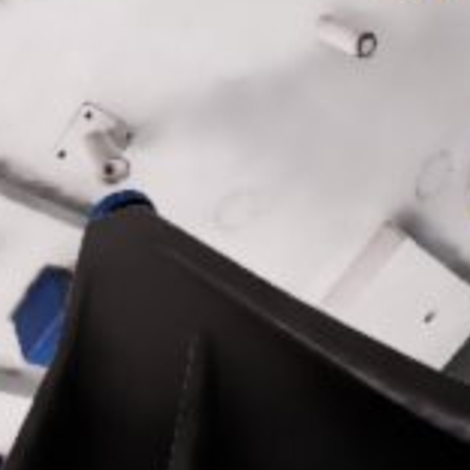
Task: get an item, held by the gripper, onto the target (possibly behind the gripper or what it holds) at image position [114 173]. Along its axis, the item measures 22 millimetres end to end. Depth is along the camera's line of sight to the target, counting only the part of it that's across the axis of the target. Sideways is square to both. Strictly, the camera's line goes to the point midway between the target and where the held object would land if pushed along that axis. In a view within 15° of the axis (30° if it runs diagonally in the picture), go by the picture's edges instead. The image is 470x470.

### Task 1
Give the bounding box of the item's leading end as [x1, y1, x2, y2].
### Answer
[85, 188, 152, 245]
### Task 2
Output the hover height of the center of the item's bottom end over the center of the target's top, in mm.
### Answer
21 mm
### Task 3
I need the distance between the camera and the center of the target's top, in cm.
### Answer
13.0 cm
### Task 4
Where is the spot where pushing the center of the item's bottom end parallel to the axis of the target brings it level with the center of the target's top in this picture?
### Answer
(89, 168)
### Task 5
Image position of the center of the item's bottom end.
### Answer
(119, 217)
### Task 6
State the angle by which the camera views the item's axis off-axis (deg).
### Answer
43°
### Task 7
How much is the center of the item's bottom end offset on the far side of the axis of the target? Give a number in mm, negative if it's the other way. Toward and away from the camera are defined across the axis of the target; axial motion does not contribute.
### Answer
-5
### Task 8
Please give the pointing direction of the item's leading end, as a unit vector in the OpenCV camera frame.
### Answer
[-0.36, -0.49, 0.79]
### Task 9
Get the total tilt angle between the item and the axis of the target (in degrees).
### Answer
4°
